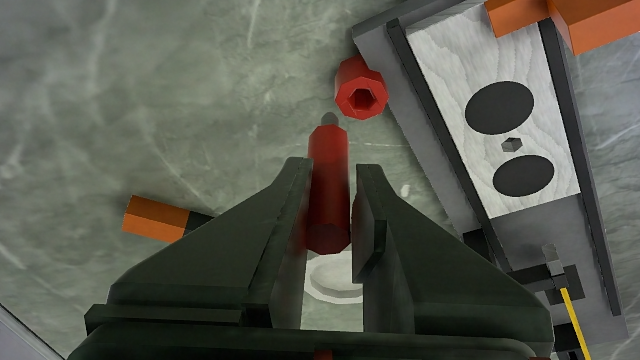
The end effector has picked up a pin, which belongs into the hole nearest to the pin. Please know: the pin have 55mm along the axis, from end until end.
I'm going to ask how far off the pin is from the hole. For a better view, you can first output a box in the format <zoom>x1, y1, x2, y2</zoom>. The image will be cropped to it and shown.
<zoom>230, 40, 390, 200</zoom>
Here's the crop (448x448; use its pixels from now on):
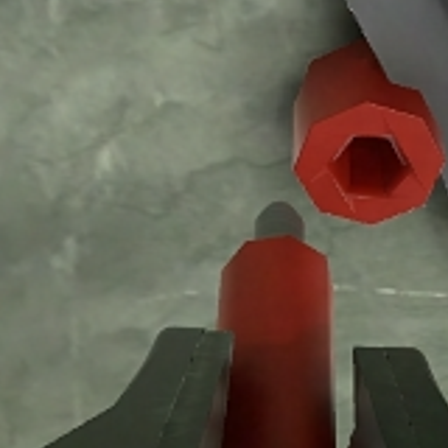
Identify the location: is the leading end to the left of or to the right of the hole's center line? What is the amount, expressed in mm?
left, 11 mm
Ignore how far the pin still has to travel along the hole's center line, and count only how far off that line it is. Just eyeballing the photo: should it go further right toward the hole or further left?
It should go further right.
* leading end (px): (279, 212)
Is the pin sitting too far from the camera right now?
No
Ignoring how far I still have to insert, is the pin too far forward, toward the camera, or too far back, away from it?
It's too far forward.
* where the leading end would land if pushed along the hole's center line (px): (281, 148)
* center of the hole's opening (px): (368, 166)
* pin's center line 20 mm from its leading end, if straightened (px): (276, 325)
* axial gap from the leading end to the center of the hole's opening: 13 mm
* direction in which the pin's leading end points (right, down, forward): [0.03, -0.67, 0.74]
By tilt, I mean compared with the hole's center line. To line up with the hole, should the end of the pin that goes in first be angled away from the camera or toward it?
toward
